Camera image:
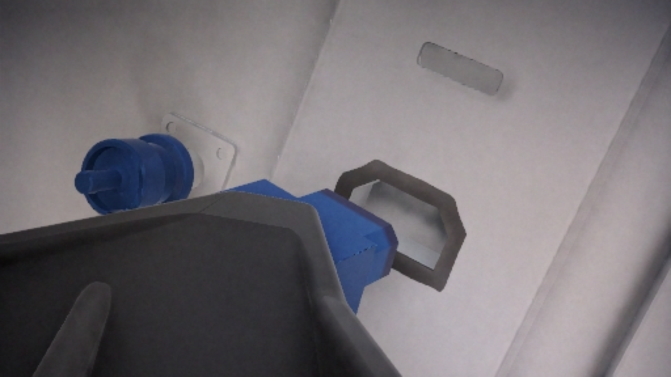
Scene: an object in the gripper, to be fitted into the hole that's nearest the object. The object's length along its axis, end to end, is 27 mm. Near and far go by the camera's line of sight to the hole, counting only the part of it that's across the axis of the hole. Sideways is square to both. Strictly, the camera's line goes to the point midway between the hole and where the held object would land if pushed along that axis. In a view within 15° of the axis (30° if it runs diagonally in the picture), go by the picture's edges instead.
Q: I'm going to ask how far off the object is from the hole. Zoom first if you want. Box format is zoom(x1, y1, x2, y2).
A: zoom(260, 120, 480, 340)
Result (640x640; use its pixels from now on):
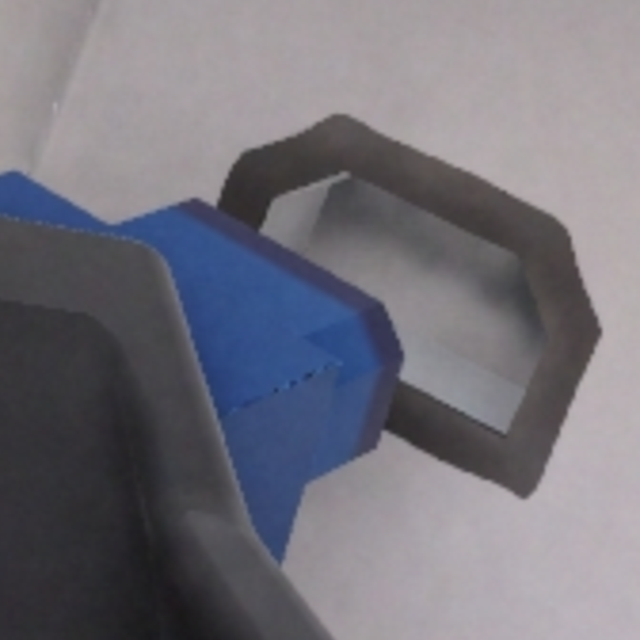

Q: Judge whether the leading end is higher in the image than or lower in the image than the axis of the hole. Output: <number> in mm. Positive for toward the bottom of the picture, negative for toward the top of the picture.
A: -2

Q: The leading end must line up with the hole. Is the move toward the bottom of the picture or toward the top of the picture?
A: Down

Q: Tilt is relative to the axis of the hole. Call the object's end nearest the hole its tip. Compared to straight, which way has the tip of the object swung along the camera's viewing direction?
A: Toward the camera

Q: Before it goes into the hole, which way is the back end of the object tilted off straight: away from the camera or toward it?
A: The back end is tilted 19° away from the camera.

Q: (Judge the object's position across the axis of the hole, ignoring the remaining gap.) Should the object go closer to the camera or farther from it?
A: Closer
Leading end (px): (270, 311)
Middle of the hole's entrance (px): (395, 290)
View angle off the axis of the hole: 19°
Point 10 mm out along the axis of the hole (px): (341, 314)
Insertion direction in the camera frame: [0.37, -0.09, 0.93]
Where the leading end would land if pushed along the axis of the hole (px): (350, 280)
